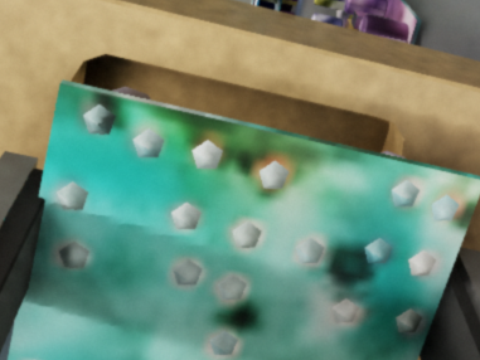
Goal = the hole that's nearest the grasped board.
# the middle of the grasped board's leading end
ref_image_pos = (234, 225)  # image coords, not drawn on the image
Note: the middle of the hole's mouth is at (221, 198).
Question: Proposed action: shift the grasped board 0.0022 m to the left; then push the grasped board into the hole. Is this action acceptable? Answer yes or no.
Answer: No. Swing the grasped board's rear end 2° to the left and 4° away from the viewer, pivoting on its leading end. Then make that move, and guide it straight in.
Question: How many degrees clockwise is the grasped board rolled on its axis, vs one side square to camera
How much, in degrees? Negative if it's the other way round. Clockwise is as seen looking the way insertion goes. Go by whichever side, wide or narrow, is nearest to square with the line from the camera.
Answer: 17
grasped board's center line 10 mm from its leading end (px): (236, 259)
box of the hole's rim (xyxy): [40, 47, 412, 324]
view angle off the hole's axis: 29°
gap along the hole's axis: 0.0074 m
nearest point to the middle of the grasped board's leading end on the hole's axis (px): (219, 222)
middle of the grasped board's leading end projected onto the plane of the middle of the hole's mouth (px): (235, 201)
